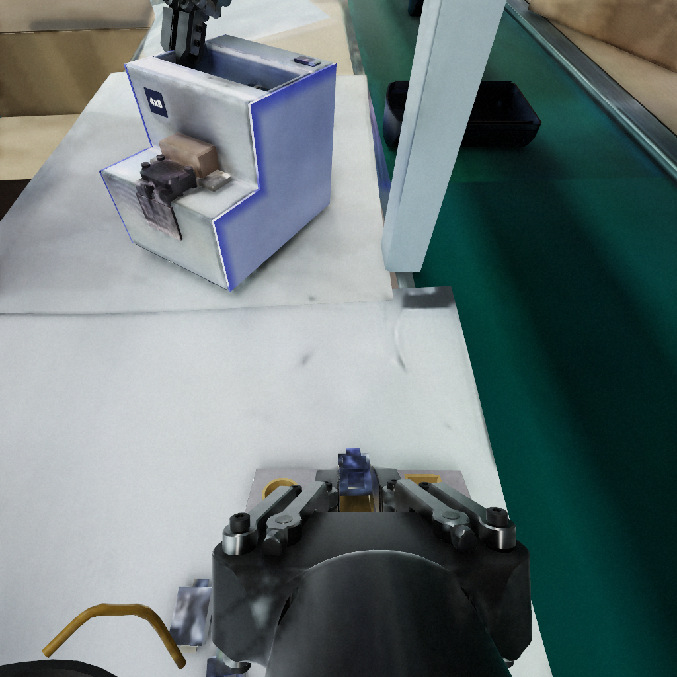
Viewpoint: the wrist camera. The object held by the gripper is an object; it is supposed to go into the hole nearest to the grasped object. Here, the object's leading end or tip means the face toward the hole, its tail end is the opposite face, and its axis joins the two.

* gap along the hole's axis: 14 mm
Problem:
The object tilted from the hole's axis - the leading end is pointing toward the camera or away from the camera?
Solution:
toward
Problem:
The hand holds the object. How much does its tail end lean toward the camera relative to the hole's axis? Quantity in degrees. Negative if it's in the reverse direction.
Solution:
-5
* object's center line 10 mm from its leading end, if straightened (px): [354, 466]
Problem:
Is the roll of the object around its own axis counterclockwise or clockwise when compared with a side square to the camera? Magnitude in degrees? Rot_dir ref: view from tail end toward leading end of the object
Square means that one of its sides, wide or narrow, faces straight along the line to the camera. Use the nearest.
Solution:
5° counterclockwise
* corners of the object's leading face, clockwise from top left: [338, 464], [367, 464], [372, 495], [339, 495]
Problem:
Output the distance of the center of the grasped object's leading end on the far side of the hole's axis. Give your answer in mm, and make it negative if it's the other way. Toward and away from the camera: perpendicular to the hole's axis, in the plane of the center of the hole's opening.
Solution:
-2
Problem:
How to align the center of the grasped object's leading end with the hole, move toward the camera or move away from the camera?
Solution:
away
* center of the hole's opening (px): [353, 493]
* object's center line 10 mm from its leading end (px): [354, 465]
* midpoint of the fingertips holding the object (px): [354, 468]
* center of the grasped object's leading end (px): [354, 479]
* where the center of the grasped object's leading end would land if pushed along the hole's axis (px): [353, 496]
